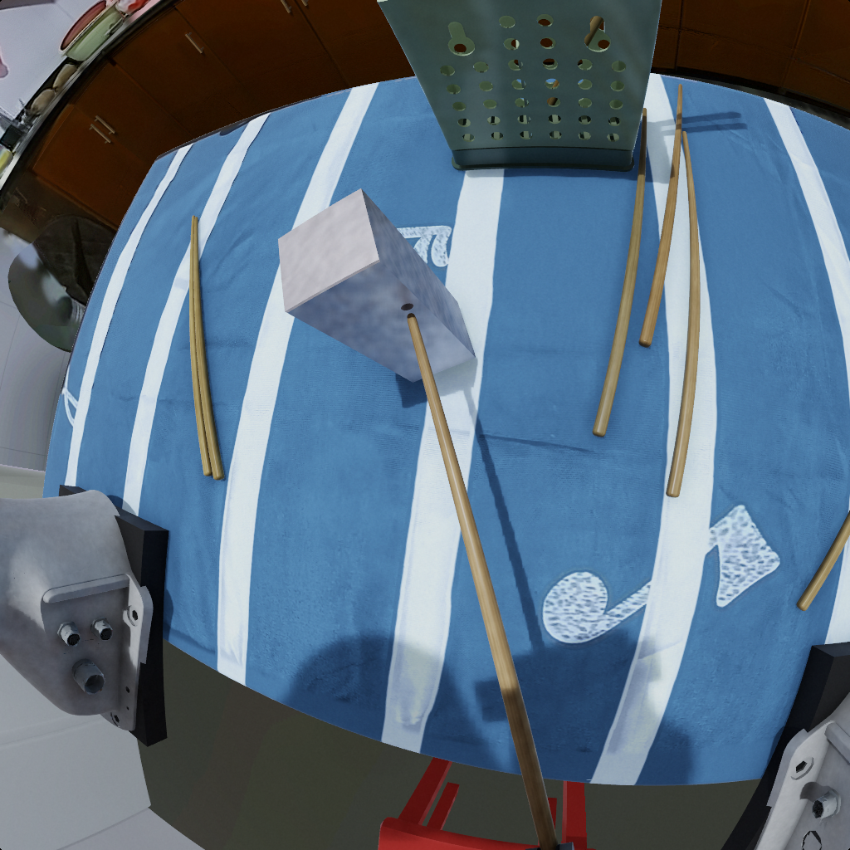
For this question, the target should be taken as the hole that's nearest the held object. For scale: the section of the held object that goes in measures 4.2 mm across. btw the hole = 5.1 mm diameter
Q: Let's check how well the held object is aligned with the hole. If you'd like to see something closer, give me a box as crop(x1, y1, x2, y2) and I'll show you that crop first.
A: crop(370, 290, 470, 390)
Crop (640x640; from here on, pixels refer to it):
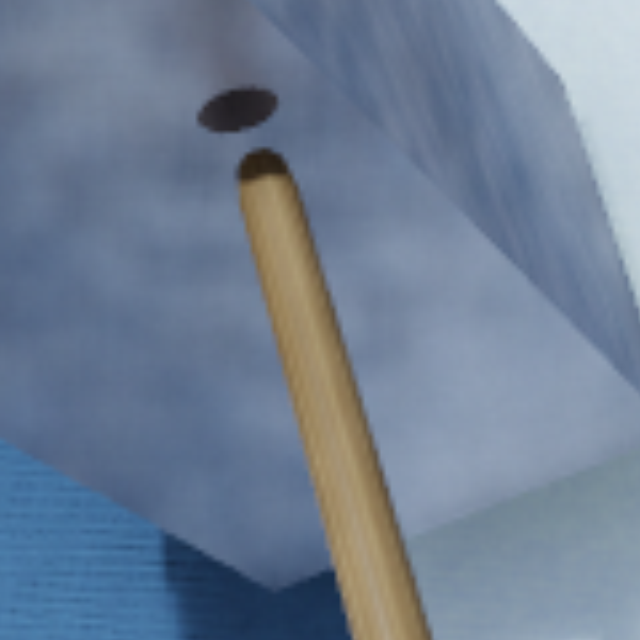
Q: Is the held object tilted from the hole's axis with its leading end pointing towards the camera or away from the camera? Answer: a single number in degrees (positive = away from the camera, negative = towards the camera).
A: 1
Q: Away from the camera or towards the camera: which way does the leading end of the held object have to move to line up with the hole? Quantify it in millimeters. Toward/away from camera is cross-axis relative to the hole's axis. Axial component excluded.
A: towards, 3.3 mm
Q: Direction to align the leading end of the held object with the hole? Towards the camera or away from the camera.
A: towards
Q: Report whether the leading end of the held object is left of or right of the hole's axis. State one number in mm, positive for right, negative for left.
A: 0.4
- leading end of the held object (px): (258, 157)
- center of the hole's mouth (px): (237, 110)
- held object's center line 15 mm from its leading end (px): (315, 360)
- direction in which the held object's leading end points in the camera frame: [-0.24, -0.93, 0.27]
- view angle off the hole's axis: 59°
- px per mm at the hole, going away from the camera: 8.2
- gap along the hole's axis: 1.8 mm
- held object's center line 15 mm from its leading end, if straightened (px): (315, 363)
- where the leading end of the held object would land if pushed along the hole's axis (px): (251, 134)
